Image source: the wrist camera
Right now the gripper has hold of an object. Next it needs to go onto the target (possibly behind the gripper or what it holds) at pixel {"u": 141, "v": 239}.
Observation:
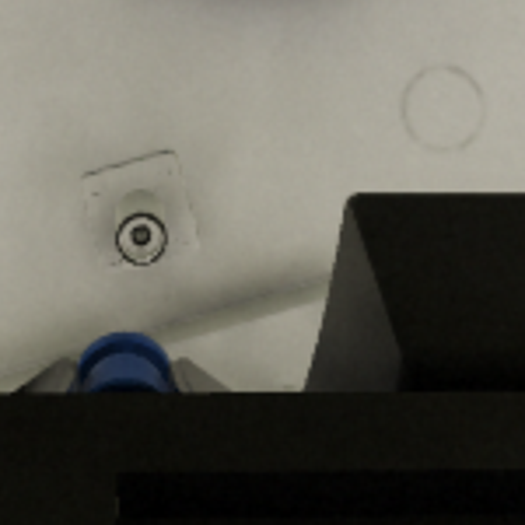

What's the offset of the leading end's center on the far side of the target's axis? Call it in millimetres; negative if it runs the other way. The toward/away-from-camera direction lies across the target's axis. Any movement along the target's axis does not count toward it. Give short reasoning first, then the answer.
Leading end at (124, 383), target at (141, 239)
Gap along the axis ≈ 21.9 mm
Pushed straight on, it lands at (123, 324)
Its miss has a component of 83.6 px away from the camera
Scale that way ≈ 6.39 px/mm
Offset = 83.6 / 6.39 = 13.1 mm
Answer: +13.1

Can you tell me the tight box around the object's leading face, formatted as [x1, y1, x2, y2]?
[72, 329, 175, 437]

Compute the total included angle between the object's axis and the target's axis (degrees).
1°
